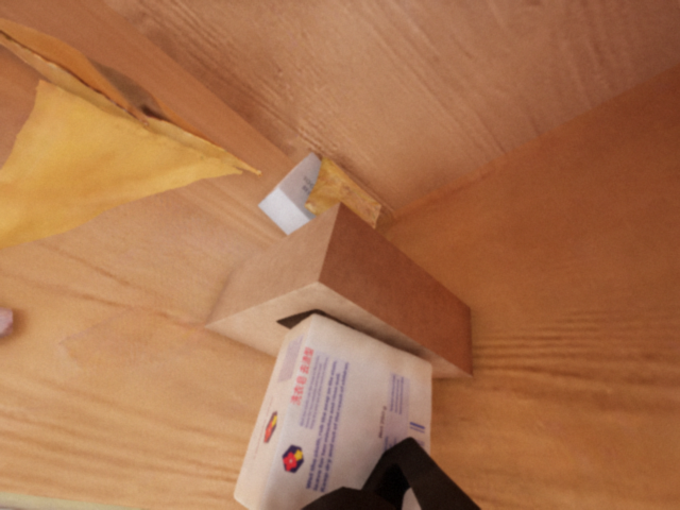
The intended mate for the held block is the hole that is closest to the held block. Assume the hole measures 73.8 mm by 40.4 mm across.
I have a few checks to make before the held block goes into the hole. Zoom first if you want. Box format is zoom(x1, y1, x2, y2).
zoom(200, 210, 500, 510)
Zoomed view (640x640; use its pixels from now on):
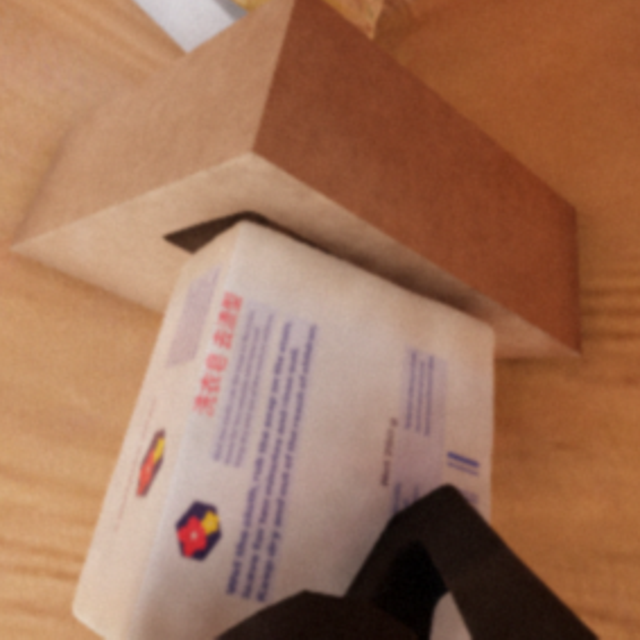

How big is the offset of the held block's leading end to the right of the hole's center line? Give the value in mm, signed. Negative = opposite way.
6.4

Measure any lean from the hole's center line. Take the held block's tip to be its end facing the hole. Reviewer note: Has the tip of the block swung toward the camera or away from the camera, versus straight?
The tip has swung 2° away from the camera.

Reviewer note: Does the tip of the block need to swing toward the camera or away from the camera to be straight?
The tip needs to swing 2° toward the camera.

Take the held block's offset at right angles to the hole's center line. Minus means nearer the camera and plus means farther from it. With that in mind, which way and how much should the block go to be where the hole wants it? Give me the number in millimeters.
+8.4 mm

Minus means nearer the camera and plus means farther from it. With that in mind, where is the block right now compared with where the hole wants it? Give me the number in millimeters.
-8.4 mm

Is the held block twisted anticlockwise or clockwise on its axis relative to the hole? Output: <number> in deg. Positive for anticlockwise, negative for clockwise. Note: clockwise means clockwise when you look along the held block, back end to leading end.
13

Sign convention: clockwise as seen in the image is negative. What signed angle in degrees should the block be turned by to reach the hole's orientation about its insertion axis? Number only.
-13

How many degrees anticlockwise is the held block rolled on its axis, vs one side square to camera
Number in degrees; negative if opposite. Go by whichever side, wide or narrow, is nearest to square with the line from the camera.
-29

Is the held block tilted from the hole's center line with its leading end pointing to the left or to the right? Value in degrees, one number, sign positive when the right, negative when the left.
-1
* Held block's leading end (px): [335, 287]
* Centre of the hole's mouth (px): [311, 281]
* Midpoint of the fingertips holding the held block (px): [426, 506]
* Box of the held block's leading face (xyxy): [182, 212, 495, 342]
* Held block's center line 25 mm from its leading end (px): [318, 394]
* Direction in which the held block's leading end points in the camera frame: [0.19, -0.79, 0.58]
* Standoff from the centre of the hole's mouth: 2.9 mm
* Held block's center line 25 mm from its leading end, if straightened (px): [316, 395]
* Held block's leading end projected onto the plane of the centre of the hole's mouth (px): [337, 276]
